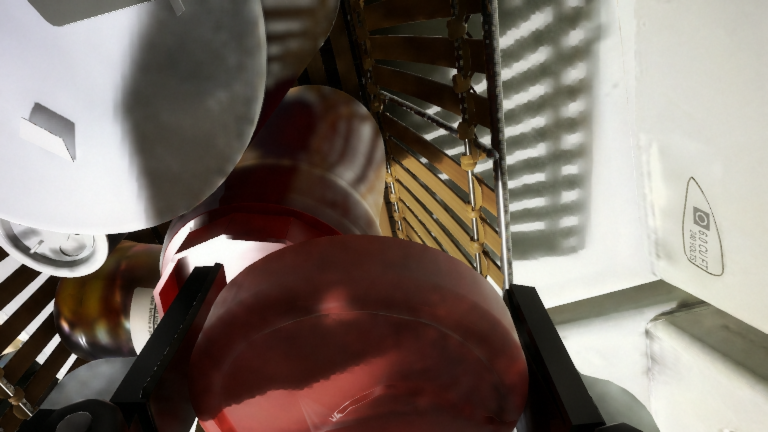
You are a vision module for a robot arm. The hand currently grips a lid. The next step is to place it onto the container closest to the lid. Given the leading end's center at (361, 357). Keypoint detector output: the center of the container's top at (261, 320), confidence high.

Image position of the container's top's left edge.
(154, 301)
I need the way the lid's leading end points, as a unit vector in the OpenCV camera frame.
[-0.01, -0.54, 0.84]
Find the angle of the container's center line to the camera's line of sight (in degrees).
47°
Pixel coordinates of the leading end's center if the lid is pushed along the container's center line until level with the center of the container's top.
(366, 280)
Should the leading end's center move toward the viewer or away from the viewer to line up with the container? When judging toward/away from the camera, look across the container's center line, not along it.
away
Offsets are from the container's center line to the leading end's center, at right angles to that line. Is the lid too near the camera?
Yes
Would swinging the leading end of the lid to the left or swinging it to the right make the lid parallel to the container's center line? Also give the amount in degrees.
right, 1°
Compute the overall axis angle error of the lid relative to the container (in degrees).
2°
